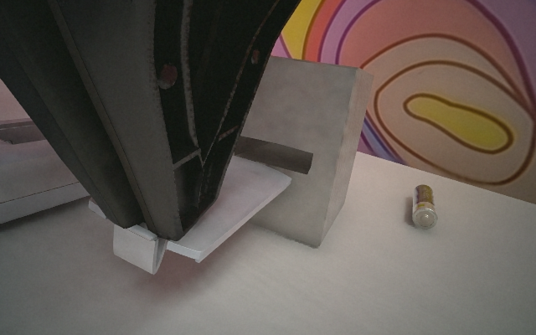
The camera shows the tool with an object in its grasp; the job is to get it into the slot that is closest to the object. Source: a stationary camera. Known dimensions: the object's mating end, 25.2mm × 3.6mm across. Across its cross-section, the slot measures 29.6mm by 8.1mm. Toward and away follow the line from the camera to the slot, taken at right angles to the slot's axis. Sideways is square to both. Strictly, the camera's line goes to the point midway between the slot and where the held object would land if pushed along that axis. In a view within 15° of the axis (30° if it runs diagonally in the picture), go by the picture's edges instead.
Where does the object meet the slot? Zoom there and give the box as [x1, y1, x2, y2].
[70, 20, 370, 320]
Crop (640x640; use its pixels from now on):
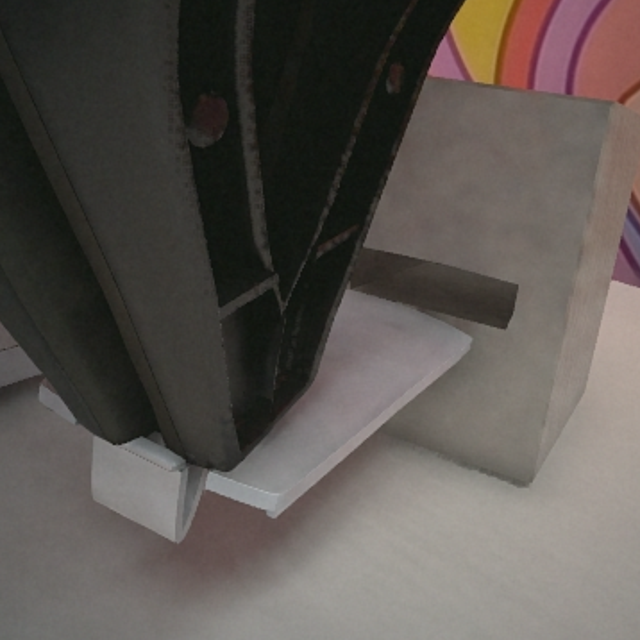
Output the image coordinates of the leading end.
[406, 314]
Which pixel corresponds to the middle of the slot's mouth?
[428, 285]
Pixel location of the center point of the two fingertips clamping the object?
[213, 409]
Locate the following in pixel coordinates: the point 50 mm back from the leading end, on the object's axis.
[227, 407]
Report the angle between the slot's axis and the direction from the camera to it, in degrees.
24 deg
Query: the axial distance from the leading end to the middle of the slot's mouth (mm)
1.6 mm
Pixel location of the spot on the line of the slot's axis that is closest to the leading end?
[424, 287]
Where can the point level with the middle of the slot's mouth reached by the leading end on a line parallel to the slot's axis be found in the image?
[410, 312]
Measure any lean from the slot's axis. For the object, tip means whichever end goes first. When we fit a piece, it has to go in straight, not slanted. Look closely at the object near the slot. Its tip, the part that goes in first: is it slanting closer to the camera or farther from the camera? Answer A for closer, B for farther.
B
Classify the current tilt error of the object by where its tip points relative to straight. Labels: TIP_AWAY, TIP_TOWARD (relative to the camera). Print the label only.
TIP_AWAY
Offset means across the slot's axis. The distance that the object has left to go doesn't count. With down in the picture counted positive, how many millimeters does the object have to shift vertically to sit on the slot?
-2.8 mm
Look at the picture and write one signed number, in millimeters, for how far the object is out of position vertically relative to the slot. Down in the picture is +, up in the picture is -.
+2.8 mm
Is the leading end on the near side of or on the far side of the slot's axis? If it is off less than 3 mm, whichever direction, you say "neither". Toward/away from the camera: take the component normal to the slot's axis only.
Far side
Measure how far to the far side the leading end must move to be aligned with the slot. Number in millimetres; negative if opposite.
-5.0
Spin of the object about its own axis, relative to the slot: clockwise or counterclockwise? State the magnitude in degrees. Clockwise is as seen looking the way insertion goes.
Clockwise, 6 deg
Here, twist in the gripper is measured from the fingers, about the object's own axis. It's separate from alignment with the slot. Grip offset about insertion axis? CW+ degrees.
+5°
